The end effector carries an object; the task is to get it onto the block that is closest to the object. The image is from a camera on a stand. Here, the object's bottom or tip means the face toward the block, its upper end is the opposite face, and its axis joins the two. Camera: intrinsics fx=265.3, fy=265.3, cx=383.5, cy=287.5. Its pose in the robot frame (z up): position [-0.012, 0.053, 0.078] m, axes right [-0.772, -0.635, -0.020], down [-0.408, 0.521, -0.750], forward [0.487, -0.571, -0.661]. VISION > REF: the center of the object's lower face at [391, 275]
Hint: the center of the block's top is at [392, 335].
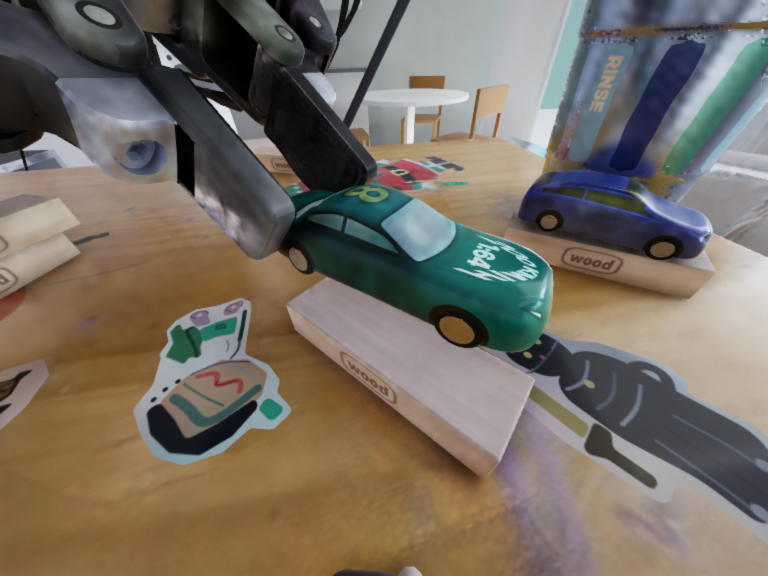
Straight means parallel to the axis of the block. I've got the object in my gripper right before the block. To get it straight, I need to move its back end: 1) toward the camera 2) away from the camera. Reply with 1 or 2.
1

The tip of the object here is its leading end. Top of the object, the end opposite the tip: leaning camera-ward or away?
Away

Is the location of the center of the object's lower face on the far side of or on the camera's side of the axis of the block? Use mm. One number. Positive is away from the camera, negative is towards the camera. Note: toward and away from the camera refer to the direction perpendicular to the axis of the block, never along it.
5.5

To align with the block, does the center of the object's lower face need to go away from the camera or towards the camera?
towards

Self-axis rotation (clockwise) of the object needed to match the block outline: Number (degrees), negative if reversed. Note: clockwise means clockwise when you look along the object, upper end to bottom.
6.0

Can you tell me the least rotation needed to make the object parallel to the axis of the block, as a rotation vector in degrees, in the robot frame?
[-2, 0, 0]

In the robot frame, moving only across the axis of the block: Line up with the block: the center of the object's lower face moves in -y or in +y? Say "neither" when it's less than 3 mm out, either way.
+y

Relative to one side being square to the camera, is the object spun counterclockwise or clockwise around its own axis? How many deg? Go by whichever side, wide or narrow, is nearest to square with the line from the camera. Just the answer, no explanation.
31.2 degrees clockwise
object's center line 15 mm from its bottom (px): [393, 225]
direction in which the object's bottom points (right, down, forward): [0.00, 0.77, 0.64]

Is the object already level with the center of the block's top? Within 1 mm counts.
no
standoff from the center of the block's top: 18.6 mm
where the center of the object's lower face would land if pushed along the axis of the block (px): [391, 321]
